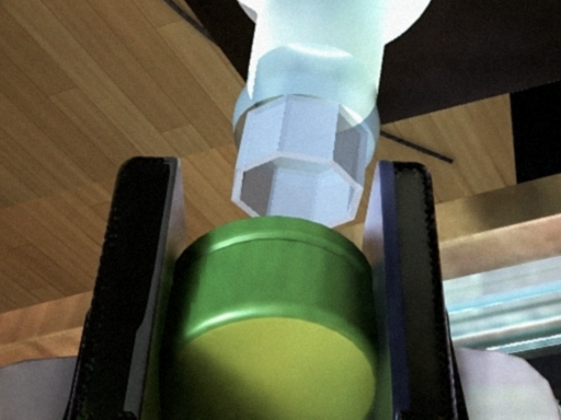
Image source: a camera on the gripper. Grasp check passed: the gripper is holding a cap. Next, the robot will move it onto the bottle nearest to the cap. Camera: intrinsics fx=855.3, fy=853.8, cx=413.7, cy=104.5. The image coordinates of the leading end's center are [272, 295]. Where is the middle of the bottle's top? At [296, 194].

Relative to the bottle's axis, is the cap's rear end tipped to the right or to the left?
right
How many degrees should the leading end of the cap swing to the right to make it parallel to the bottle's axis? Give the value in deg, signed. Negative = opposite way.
5
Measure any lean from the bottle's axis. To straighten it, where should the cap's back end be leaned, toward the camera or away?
It should be leaned away from the camera.
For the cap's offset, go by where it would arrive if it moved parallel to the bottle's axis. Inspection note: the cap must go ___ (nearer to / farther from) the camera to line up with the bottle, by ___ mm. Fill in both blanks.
Farther from, 12.7 mm
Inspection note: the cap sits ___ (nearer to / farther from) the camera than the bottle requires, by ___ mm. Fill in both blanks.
Nearer to, 12.7 mm
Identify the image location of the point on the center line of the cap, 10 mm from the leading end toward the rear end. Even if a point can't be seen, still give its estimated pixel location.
[270, 354]
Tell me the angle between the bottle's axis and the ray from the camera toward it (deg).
53
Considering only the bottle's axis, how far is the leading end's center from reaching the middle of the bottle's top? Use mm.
26.8 mm
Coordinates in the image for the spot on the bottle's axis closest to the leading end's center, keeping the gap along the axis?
[274, 343]
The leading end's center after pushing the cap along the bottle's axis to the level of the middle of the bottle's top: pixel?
[296, 143]
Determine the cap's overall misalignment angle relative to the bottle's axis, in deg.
16
